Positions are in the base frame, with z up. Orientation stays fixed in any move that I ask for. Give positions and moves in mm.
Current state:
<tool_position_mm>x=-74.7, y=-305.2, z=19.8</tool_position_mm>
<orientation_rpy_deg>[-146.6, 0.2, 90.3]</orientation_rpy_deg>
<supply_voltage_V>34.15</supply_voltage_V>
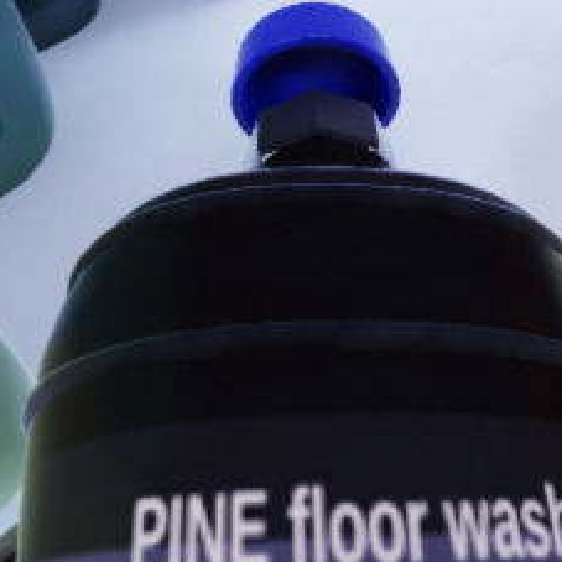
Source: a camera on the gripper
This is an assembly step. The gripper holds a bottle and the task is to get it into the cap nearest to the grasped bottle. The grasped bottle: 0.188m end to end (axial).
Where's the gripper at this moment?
x=-74.7, y=-305.2, z=19.8

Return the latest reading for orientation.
[-146.6, 0.2, 90.3]
